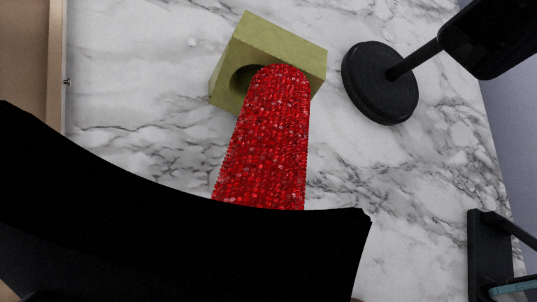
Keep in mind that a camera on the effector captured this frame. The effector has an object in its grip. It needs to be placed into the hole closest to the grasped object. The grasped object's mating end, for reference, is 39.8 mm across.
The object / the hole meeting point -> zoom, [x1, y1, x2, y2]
[160, 0, 400, 240]
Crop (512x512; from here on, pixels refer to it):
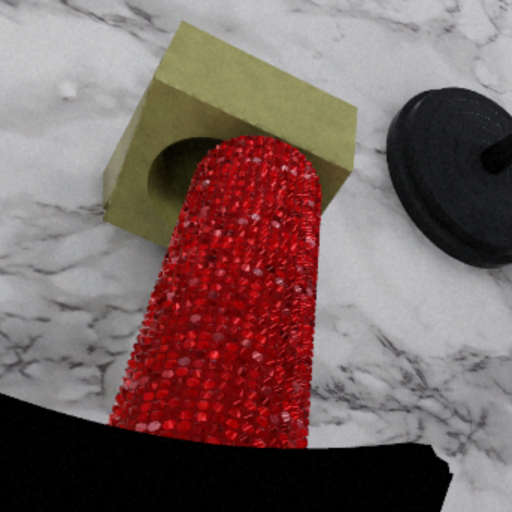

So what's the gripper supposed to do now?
Tilt the object's rear end 5° farther from the camera, pivoting on its leading end. Move the object 13.8 mm left and 9.1 mm farther from the camera. Then slide it straight in.

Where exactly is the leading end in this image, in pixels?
(257, 190)

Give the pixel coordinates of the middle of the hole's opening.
(210, 193)

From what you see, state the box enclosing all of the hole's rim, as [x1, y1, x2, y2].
[147, 137, 273, 243]

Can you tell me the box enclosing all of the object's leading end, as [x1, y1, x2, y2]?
[196, 133, 318, 241]

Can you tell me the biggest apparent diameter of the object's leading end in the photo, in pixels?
123 px

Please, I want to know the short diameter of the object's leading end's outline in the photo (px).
106 px

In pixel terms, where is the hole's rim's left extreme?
(147, 176)

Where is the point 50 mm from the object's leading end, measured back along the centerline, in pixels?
(236, 295)

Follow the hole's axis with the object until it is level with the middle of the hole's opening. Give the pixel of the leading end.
(258, 182)

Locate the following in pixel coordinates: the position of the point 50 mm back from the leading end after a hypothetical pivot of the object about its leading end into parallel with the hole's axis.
(230, 306)
